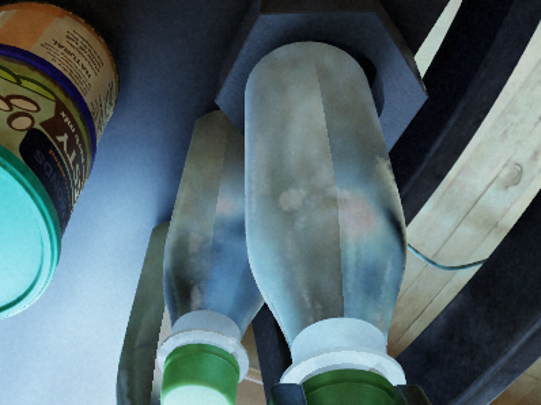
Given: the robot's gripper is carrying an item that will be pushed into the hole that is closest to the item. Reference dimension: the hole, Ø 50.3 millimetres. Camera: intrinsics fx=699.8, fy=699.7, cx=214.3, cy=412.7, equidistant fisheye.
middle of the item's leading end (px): x=307, y=96
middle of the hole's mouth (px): x=321, y=97
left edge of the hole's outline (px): x=258, y=100
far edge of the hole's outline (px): x=324, y=150
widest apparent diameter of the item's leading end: 124 px
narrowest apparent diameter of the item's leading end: 104 px
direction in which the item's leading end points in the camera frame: [0.03, -0.83, 0.56]
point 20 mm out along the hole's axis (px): x=323, y=120
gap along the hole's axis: 0.0039 m
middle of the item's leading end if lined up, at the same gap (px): x=322, y=101
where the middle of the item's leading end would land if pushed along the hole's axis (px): x=307, y=91
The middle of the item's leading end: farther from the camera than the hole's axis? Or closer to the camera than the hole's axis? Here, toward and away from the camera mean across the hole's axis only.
closer
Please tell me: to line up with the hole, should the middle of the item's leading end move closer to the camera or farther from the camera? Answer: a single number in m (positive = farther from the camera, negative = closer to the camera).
0.0027
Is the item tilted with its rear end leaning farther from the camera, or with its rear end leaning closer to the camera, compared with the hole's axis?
farther
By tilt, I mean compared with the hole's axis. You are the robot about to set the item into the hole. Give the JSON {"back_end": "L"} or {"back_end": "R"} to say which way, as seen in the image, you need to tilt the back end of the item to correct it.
{"back_end": "L"}
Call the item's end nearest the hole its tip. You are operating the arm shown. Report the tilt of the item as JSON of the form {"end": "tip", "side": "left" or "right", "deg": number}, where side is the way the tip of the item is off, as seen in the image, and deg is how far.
{"end": "tip", "side": "left", "deg": 3}
